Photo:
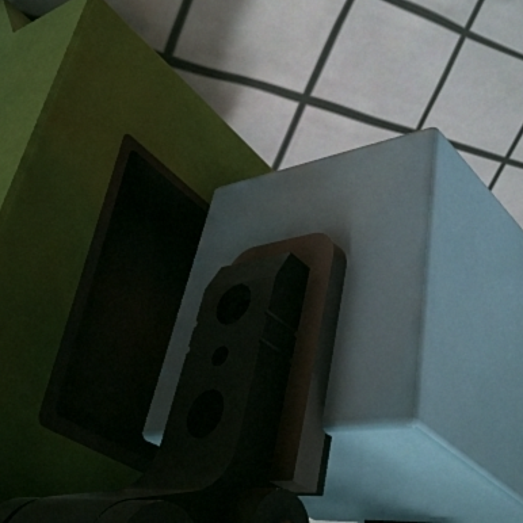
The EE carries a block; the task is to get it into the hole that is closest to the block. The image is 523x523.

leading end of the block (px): (263, 355)
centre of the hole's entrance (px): (194, 329)
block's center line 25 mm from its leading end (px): (368, 343)
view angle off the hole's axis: 51.6°
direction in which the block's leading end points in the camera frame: [-0.80, 0.22, 0.55]
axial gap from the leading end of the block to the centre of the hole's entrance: 5 mm
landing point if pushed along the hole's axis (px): (245, 359)
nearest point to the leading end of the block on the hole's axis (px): (213, 324)
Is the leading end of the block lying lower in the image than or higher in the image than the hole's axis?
lower
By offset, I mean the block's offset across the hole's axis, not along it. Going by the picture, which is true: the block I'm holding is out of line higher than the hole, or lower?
lower
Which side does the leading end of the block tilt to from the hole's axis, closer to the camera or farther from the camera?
farther
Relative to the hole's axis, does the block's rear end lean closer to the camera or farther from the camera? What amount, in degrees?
6.6° closer
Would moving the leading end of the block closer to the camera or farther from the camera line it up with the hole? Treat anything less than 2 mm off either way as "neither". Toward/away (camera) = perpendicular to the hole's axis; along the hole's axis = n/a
closer
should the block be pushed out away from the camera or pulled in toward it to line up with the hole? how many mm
pulled in toward the camera, 14 mm
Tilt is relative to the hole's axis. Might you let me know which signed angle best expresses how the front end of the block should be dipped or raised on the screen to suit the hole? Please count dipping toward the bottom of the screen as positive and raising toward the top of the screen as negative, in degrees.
+4.6°
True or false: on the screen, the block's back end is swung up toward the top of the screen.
False
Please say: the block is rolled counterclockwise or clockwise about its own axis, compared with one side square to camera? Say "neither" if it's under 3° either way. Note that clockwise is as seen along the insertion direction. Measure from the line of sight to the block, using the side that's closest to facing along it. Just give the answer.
clockwise
